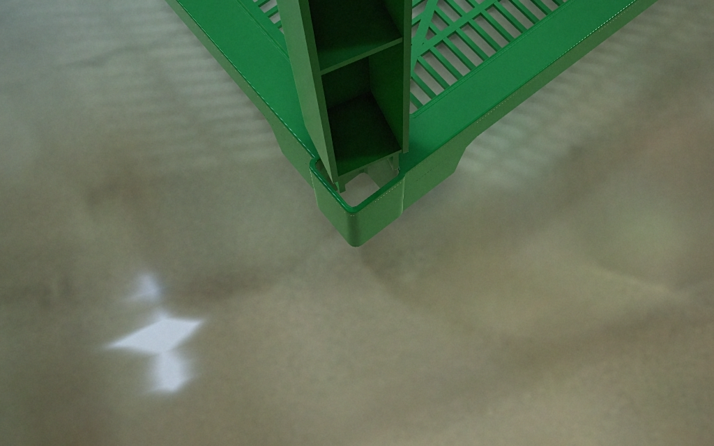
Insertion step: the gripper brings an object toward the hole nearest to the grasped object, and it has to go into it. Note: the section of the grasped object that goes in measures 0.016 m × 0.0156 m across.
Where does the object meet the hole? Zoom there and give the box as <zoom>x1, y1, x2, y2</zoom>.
<zoom>230, 0, 490, 260</zoom>
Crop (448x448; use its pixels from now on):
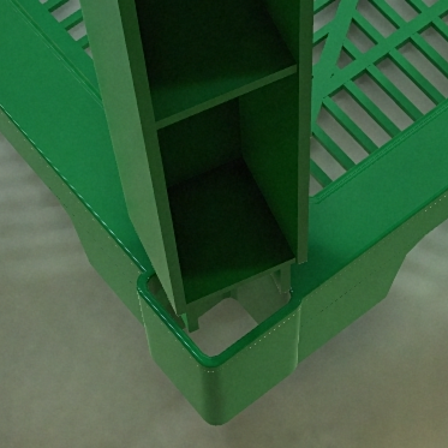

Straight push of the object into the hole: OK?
No. Twist the object 14° counterclockwise, as seen from its upper end. Then push it straight in.

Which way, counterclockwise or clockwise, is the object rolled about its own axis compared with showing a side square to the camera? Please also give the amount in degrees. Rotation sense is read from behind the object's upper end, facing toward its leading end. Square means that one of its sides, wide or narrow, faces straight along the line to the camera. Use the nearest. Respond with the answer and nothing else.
18° counterclockwise

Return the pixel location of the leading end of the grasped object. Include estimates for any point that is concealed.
(217, 267)

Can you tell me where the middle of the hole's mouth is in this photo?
(218, 289)

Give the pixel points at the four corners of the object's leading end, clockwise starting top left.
(145, 243), (244, 202), (290, 290), (189, 334)

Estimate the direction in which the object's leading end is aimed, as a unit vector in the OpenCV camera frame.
[0.05, 0.36, 0.93]

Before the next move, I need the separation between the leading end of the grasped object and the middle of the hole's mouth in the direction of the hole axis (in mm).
7

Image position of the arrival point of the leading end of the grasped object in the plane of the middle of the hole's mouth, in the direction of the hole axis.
(218, 287)

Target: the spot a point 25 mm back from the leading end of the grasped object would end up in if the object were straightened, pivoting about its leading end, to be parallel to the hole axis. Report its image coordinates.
(211, 180)

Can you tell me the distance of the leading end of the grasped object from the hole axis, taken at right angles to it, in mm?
0
